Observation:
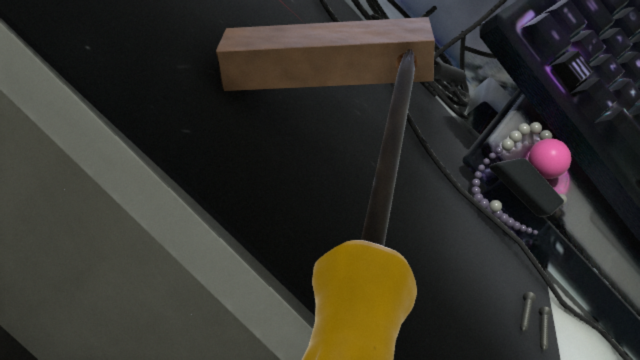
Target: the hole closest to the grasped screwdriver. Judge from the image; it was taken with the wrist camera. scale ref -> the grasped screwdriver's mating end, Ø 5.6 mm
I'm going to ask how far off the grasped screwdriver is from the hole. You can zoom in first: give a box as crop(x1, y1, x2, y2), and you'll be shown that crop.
crop(360, 0, 460, 100)
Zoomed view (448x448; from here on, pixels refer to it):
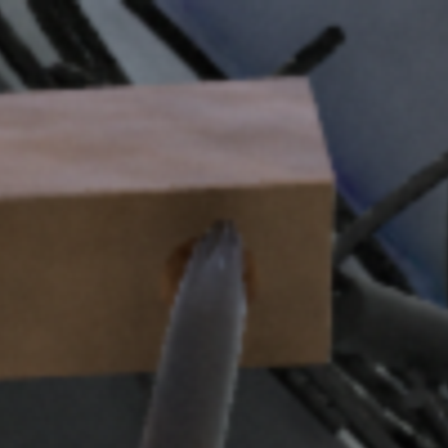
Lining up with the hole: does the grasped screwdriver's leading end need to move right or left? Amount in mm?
Left, 2.1 mm
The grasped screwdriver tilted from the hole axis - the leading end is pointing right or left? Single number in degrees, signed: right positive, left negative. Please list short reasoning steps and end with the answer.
Leading end at x=225, y=225
20 mm back along its center line: x=201, y=348
If it were straight, that would be at x=244, y=326
The difference has a component of 46.0 px left
At about 12.87 px/mm, that's 46.0 / 12.87 = 3.6 mm
Its back end leans asin(3.6 / 20) = 10° that way, so its leading end points right
Answer: 10
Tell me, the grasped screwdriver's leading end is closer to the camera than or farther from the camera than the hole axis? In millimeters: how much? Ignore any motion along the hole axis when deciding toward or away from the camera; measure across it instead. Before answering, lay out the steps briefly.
Leading end at x=225, y=225, hole at x=209, y=280
Gap along the axis ≈ 0.6 mm
Pushed straight in, it lands at x=225, y=222
Its miss has a component of 53.9 px closer to the camera
Scale that way ≈ 10.89 px/mm
Offset = 53.9 / 10.89 = 4.9 mm
Answer: Closer, 4.9 mm
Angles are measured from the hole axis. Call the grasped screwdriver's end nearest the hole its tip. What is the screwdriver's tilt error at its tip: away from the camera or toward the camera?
The tip is off by 4° toward the camera.
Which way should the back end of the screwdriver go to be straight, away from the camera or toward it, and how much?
Toward the camera, 4 degrees.
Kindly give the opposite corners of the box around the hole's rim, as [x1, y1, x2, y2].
[160, 234, 258, 325]
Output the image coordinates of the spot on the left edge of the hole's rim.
x=160, y=290
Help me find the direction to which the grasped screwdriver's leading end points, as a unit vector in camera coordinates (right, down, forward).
[0.20, -0.64, 0.74]
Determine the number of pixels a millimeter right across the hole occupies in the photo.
11.8
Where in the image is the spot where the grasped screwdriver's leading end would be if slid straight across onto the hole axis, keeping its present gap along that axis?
x=210, y=283
